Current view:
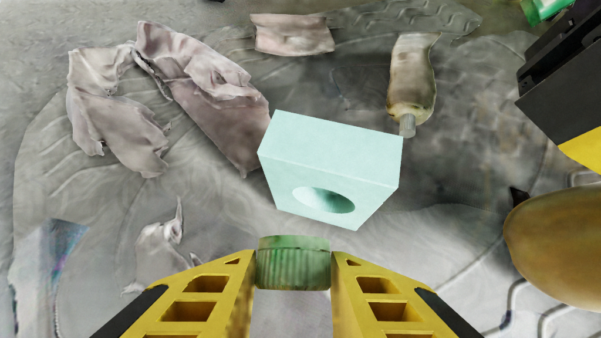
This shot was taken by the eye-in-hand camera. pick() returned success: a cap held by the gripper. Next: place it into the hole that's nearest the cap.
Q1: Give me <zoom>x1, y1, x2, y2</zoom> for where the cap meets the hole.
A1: <zoom>210, 110, 410, 310</zoom>
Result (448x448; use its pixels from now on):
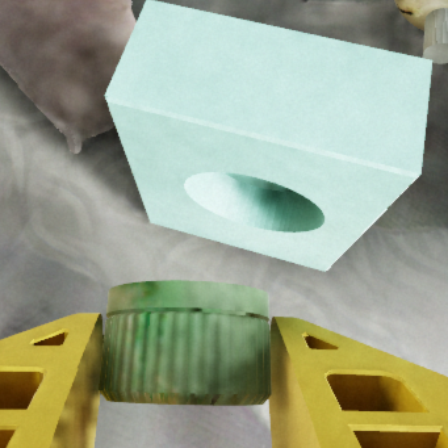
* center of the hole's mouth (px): (252, 204)
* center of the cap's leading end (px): (188, 295)
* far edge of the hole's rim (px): (245, 224)
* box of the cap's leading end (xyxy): [108, 280, 268, 306]
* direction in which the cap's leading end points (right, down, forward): [0.02, -0.89, 0.45]
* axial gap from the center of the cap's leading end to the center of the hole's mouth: 22.5 mm
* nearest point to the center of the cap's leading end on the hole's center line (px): (225, 312)
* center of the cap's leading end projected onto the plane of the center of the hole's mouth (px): (221, 182)

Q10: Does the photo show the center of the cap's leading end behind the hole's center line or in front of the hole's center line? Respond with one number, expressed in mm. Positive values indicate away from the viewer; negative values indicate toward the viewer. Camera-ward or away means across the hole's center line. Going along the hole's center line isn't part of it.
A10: -7.7

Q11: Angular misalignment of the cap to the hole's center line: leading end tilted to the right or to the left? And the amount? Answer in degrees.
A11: left, 15°

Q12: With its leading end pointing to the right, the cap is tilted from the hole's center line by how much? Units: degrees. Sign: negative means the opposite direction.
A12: -15
